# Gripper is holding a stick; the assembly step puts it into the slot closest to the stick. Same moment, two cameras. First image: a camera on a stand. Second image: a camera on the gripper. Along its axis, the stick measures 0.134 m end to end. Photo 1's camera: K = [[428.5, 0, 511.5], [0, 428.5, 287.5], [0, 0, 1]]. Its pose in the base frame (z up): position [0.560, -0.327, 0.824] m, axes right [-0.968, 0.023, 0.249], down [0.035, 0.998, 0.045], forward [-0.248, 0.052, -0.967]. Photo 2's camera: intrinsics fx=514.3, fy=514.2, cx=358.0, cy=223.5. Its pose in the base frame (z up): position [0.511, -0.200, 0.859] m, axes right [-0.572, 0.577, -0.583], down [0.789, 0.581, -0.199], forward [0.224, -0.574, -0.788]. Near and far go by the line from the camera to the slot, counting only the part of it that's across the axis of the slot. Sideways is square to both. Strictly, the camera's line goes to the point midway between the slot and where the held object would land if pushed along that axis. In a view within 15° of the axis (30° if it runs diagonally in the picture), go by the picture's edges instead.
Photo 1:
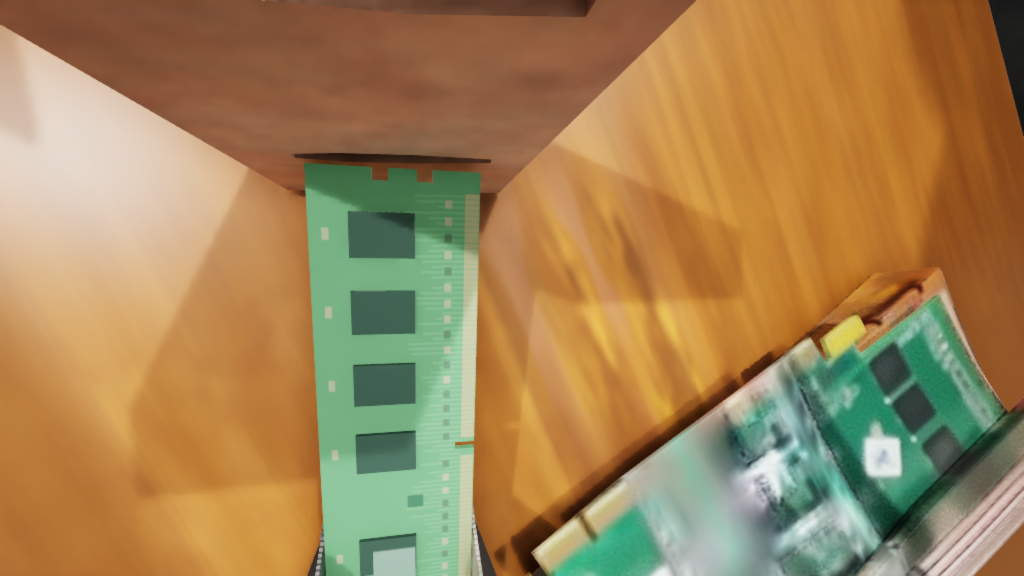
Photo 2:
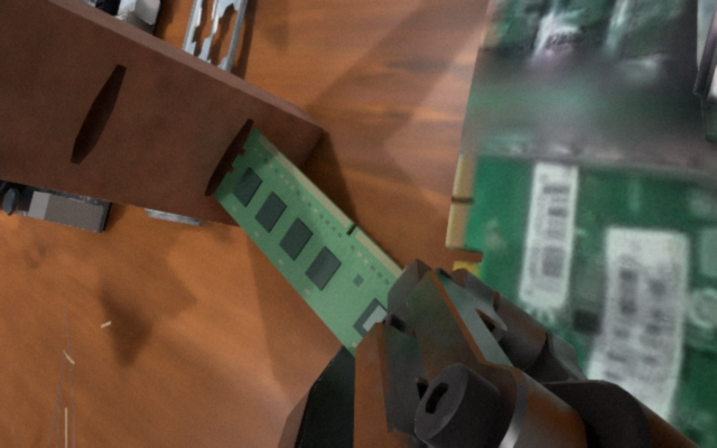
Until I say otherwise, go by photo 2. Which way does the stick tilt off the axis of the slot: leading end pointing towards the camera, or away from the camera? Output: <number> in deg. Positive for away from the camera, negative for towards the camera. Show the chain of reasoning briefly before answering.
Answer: If it were straight, the stick would be seen about 41° from end-on
It's seen about 50° from end-on
Its rear end leans 50 - 41 = 9° away from the camera, so its leading end points towards the camera
=> -9
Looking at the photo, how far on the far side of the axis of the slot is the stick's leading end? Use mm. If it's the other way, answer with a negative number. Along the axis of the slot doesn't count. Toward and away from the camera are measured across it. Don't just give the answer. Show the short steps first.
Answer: Photo 2: leading end at (234, 162), slot at (229, 158)
Photo 1: leading end at (396, 167), slot at (396, 159)
Let g be the gap along the axis, d the offset away from photo 2's camera, and s the offset to the right in photo 2
s ≈ 0.7 mm
In photo 2 it looks 2.0 mm out along the axis: 0.65 g + 0.76 d = 2.0
In photo 1 it looks 1.4 mm out along the axis: 0.97 g + 0.22 d + 0.09 s = 1.4
Solving: g = 1.0 mm, d = 1.8 mm
=> 1.8
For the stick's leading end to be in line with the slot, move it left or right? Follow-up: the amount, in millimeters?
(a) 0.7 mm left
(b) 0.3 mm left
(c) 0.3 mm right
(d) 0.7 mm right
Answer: a
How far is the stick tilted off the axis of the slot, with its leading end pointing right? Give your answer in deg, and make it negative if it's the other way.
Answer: -2
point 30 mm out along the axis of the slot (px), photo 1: (402, 331)
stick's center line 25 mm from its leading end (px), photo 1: (396, 304)
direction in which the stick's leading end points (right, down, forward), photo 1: [0.05, -0.98, -0.19]
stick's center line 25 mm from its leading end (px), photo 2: (273, 204)
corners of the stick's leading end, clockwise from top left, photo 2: (254, 127), (257, 128), (215, 195), (212, 194)
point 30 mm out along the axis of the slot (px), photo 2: (269, 205)
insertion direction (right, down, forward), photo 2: [-0.58, -0.58, 0.57]
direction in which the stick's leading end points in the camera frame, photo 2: [-0.64, -0.63, 0.44]
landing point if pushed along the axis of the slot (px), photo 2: (233, 160)
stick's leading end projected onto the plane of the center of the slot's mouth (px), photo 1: (396, 161)
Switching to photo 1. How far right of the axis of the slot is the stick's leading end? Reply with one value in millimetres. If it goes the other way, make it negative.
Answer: -0.1
